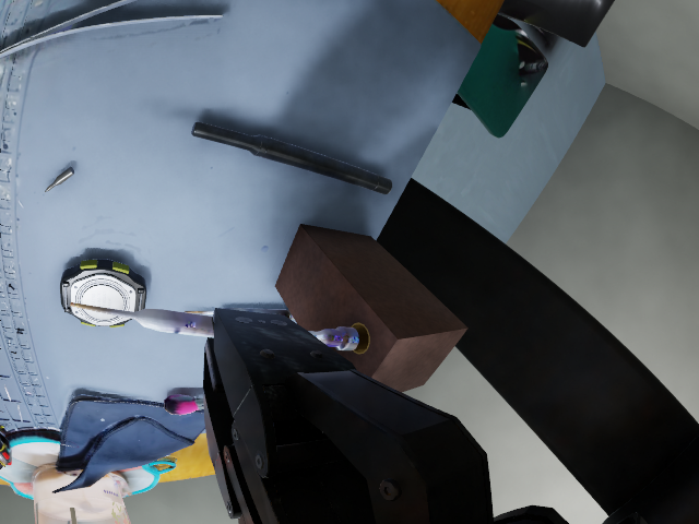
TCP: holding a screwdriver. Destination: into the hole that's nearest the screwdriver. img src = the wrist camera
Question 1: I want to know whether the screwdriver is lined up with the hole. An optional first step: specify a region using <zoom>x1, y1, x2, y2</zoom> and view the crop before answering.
<zoom>290, 300, 400, 410</zoom>
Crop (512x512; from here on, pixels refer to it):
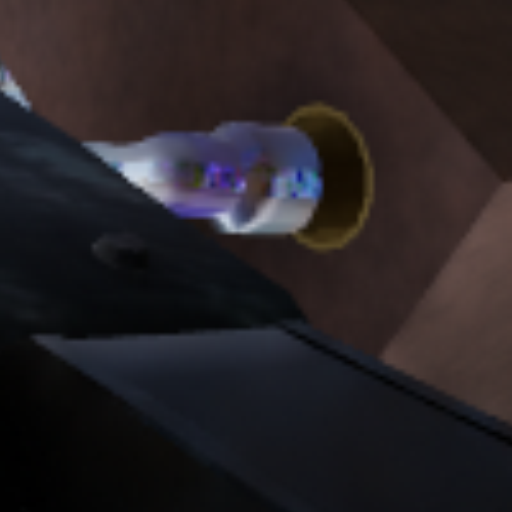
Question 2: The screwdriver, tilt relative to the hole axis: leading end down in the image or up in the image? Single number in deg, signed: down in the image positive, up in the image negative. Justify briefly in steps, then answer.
Leading end at (285, 181)
10 mm back along its center line: (200, 176)
If it were straight, that would be at (202, 189)
The difference has a component of 12.7 px up in the image
At about 10.81 px/mm, that's 12.7 / 10.81 = 1.2 mm
Its rear end leans asin(1.2 / 10) = 7° that way, so its leading end points down in the image
Answer: 7
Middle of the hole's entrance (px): (319, 177)
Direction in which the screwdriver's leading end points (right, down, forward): [0.77, 0.18, 0.61]
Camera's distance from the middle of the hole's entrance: 14.8 cm
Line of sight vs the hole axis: 47°
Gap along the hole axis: 2.5 mm
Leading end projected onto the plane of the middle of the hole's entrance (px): (304, 179)
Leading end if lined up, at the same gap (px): (299, 179)
